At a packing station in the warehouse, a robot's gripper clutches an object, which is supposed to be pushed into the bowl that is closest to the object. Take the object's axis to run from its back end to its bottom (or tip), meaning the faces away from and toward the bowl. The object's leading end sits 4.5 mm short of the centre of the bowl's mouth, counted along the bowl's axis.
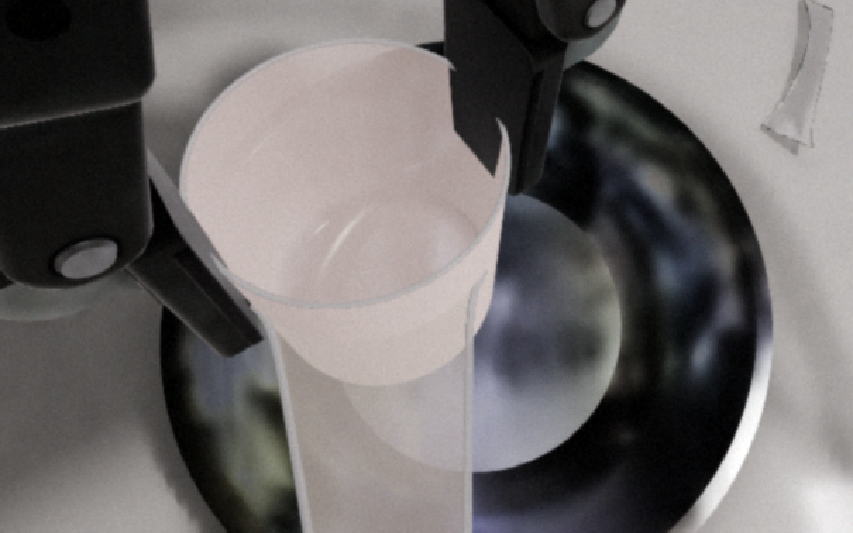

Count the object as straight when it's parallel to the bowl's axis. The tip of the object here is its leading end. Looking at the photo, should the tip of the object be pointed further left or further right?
It should be pointed further right.

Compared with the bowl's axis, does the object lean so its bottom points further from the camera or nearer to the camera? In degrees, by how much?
Nearer, 6°

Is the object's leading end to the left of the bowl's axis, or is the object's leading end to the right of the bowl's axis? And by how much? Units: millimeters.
Left, 18 mm

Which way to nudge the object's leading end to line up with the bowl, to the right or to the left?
Right

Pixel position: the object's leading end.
(388, 284)

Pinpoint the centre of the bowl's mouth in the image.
(477, 286)

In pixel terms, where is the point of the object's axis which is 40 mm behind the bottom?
(358, 184)

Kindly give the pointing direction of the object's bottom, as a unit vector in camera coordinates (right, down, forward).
[-0.08, 0.51, 0.86]

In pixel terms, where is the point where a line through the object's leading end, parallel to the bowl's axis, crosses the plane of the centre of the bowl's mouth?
(391, 290)

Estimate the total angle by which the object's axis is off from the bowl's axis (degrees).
7°
